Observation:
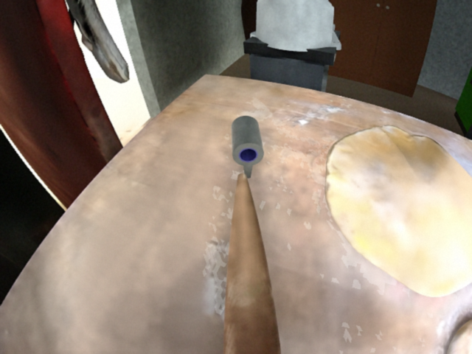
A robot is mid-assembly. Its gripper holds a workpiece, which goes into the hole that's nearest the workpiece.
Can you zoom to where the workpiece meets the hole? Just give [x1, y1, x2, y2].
[180, 140, 280, 240]
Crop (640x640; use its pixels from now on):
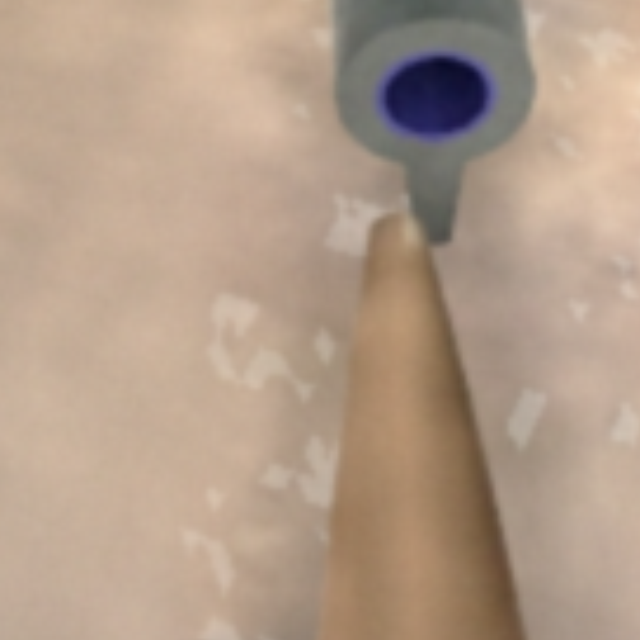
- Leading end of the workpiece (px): (396, 225)
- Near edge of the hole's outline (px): (433, 57)
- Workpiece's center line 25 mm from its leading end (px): (407, 403)
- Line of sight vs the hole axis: 43°
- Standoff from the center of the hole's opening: 17.2 mm
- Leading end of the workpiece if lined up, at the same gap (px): (448, 203)
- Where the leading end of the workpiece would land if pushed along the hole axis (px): (388, 118)
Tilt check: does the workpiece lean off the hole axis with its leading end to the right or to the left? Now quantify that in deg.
Right, 1°
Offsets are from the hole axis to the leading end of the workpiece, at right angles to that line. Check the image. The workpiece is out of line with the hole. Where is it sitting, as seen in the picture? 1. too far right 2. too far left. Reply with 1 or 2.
2
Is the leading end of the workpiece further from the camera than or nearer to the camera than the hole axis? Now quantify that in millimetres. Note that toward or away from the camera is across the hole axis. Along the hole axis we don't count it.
Further, 2.7 mm
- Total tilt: 2°
